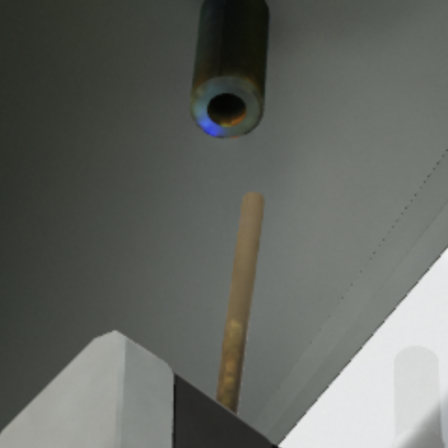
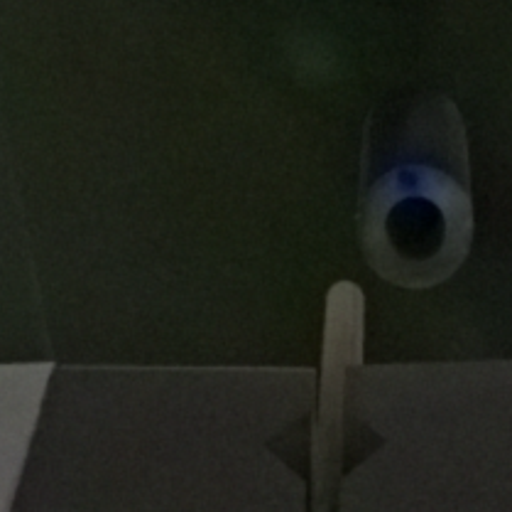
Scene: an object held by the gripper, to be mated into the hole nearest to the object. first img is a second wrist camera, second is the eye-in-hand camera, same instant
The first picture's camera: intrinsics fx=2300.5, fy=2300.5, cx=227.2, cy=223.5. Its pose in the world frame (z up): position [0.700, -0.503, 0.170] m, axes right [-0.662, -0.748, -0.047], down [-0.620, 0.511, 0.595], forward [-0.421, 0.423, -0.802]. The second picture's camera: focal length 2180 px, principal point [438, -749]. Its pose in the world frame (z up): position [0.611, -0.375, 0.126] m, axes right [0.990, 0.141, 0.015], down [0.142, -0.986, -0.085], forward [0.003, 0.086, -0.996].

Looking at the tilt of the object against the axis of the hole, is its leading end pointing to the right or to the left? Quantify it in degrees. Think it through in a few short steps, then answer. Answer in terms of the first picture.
Leading end at [253, 198]
20 mm back along its center line: [234, 348]
If it were straight, that would be at [244, 342]
The difference has a component of 9.8 px to the left
At about 12.28 px/mm, that's 9.8 / 12.28 = 0.8 mm
Its rear end leans asin(0.8 / 20) = 2° that way, so its leading end points to the right
=> right, 2°

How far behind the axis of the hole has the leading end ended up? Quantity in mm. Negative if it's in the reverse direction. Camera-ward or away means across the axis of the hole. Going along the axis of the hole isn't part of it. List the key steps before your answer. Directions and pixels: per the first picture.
The first picture: leading end at [253, 198], hole at [226, 109]
The second picture: leading end at [345, 298], hole at [415, 228]
Let g be the gap along the axis, d the offset away from the first picture's camera, and s the offset to the right in the first picture
s ≈ 3.0 mm
In the first picture it looks 7.6 mm out along the axis: 0.56 g + 0.83 d - 0.01 s = 7.6
In the second picture it looks 3.3 mm out along the axis: 0.33 g - 0.76 d + 0.56 s = 3.3
Solving: g = 10.2 mm, d = 2.3 mm
=> 2.3

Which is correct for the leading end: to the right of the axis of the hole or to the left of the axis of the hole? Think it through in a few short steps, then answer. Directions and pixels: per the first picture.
Leading end at [253, 198], hole at [226, 109]
Gap along the axis ≈ 10.3 mm
Pushed straight in, it lands at [258, 133]
Its miss has a component of 33.0 px to the right
Scale that way ≈ 10.91 px/mm
Offset = 33.0 / 10.91 = 3.0 mm
=> right

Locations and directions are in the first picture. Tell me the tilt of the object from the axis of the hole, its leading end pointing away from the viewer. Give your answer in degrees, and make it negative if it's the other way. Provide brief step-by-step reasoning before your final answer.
Leading end at [253, 198]
20 mm back along its center line: [234, 348]
If it were straight, that would be at [244, 342]
The difference has a component of 6.8 px away from the viewer
At about 9.47 px/mm, that's 6.8 / 9.47 = 0.7 mm
Its rear end leans asin(0.7 / 20) = 2° that way, so its leading end points toward the viewer
=> -2

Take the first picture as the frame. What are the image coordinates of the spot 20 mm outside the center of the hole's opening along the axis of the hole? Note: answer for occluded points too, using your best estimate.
[215, 241]

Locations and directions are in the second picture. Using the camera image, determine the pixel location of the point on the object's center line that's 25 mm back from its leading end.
[335, 499]

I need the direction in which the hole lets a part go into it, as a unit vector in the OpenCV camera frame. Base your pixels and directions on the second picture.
[-0.01, 0.08, 1.00]

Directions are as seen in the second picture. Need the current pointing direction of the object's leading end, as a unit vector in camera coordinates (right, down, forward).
[-0.03, 0.14, 0.99]

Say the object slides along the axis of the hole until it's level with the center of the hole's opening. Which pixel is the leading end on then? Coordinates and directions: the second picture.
[350, 229]
